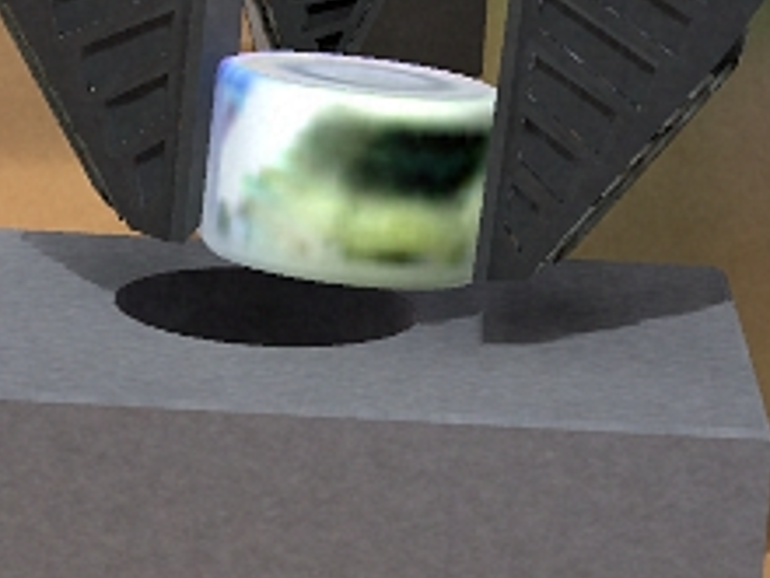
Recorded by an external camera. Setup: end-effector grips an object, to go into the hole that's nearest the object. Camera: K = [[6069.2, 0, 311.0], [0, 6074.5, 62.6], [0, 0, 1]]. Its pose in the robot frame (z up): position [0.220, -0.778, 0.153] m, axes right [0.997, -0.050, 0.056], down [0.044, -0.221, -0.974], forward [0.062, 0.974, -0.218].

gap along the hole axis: 2.9 mm
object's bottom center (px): (341, 262)
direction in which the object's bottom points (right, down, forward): [-0.12, 0.98, 0.13]
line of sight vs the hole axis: 75 deg
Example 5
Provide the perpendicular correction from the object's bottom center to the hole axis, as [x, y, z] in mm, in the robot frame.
[-5.8, -3.2, 0.0]
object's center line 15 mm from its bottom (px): (364, 74)
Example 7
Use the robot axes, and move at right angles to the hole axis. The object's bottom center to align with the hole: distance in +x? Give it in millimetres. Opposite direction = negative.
-5.8
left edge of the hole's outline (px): (113, 297)
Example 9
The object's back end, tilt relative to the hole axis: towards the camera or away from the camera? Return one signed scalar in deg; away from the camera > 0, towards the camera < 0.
+5
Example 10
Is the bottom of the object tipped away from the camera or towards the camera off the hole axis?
towards
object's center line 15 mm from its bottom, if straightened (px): (352, 76)
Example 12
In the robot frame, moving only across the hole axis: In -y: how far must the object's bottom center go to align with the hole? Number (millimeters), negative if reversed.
+3.2
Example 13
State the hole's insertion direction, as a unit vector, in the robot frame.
[0.00, 0.00, -1.00]
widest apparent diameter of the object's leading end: 293 px
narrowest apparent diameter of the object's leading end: 46 px
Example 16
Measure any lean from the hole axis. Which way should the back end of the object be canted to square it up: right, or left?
It should be canted left.
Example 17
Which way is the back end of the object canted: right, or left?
It's canted right.
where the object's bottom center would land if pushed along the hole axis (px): (339, 298)
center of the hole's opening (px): (267, 306)
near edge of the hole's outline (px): (263, 346)
